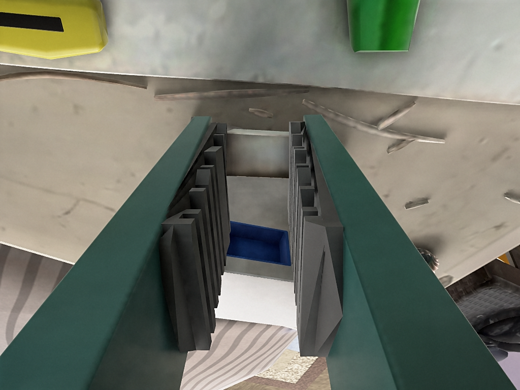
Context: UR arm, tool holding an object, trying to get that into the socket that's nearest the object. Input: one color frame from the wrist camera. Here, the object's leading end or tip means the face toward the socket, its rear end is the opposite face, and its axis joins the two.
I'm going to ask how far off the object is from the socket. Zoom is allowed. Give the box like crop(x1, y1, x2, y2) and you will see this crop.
crop(110, 80, 340, 310)
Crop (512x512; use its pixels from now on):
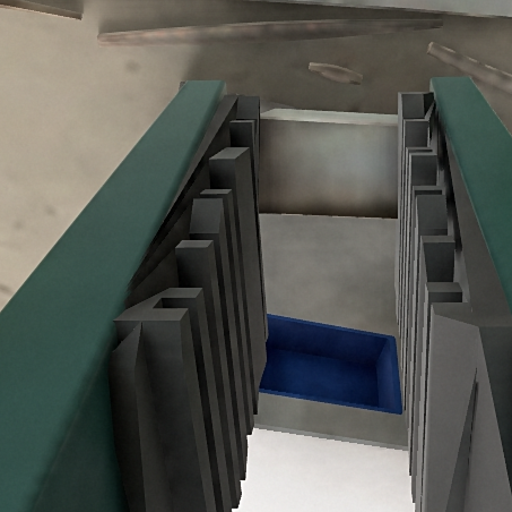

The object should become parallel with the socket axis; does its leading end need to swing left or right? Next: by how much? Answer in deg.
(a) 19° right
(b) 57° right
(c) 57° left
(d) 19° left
d

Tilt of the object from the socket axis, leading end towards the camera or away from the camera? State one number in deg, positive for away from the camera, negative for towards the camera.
-23

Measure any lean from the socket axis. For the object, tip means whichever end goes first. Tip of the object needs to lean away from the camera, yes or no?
Yes

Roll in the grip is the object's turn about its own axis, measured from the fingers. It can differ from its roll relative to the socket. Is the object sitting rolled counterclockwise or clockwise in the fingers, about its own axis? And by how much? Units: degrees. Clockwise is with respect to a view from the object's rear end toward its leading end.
Clockwise, 8°

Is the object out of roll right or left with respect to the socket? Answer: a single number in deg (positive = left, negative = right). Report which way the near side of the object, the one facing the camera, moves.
13

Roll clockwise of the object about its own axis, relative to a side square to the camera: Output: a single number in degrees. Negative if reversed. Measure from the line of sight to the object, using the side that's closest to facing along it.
8
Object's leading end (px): (335, 207)
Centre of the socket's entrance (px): (322, 360)
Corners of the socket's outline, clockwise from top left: (252, 314), (389, 338), (395, 410), (246, 386)
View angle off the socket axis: 43°
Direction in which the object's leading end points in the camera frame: [-0.01, 0.96, 0.27]
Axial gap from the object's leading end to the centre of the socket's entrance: 25.6 mm
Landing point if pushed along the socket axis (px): (285, 353)
